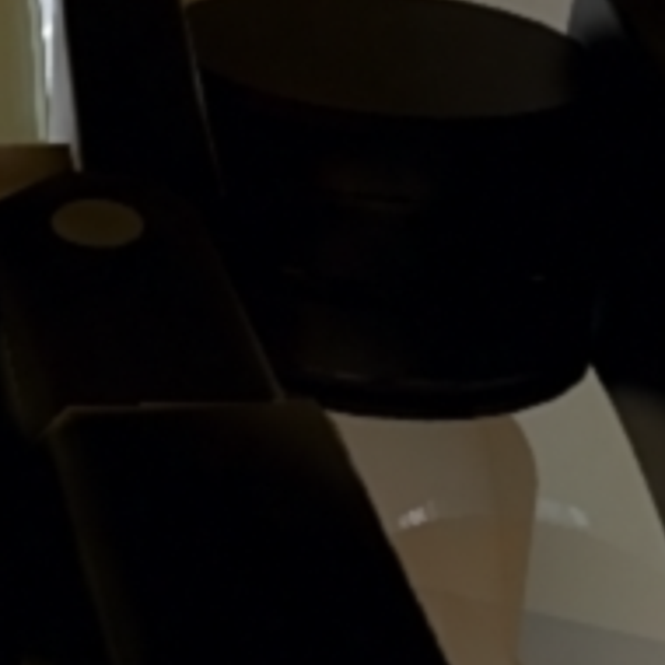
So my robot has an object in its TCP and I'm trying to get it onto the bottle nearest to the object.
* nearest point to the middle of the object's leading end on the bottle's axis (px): (344, 379)
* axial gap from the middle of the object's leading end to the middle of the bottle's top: 0.006 m

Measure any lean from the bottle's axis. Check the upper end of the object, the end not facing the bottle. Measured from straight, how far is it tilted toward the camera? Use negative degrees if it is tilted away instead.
-14.3°
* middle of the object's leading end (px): (360, 320)

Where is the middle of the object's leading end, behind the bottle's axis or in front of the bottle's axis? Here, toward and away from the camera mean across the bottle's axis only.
behind
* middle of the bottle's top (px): (338, 451)
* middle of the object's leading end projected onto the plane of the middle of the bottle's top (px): (354, 390)
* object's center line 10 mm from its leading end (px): (371, 175)
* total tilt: 14.3°
